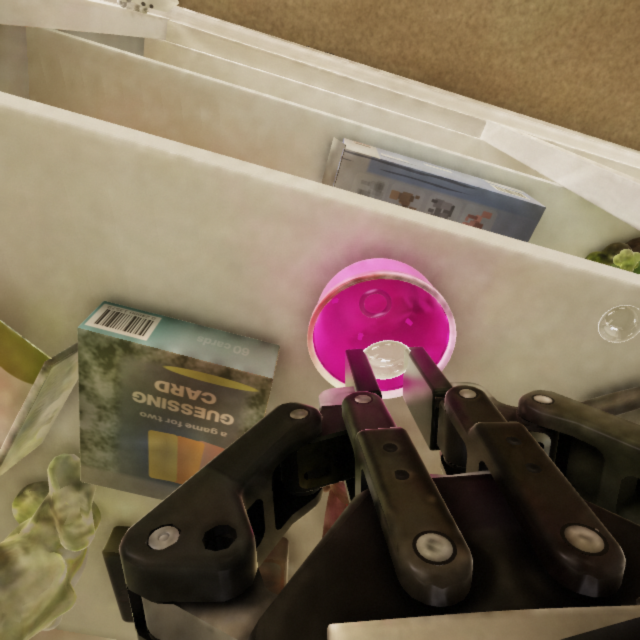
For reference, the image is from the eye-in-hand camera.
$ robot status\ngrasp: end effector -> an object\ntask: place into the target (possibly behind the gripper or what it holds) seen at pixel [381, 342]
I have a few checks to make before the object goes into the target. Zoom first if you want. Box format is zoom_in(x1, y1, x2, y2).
zoom_in(250, 160, 520, 430)
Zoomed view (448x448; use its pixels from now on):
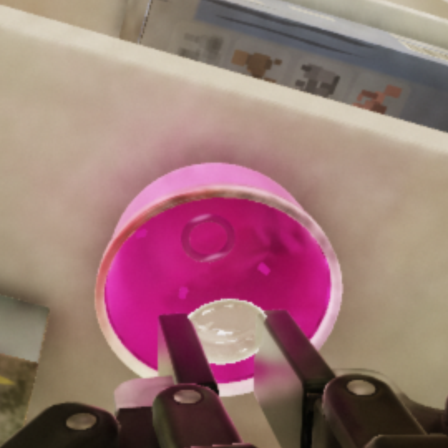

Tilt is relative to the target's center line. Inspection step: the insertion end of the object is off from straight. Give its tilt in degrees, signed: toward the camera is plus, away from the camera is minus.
18°

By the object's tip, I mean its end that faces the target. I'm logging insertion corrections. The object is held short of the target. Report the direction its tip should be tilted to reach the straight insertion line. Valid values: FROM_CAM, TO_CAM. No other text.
FROM_CAM

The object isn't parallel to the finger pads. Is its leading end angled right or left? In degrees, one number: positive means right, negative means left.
1
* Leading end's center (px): x=223, y=321
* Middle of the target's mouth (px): x=217, y=302
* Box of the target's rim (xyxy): [103, 198, 334, 391]
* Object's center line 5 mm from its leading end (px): x=226, y=338
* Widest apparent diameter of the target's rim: 231 px
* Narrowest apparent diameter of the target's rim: 192 px
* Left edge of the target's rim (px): x=105, y=318
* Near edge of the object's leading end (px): x=219, y=295
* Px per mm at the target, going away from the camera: 3.5
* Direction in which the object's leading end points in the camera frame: [-0.06, -0.74, 0.67]
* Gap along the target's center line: 8 mm
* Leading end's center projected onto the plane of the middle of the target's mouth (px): x=220, y=301
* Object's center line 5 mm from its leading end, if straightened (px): x=225, y=333
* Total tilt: 18°
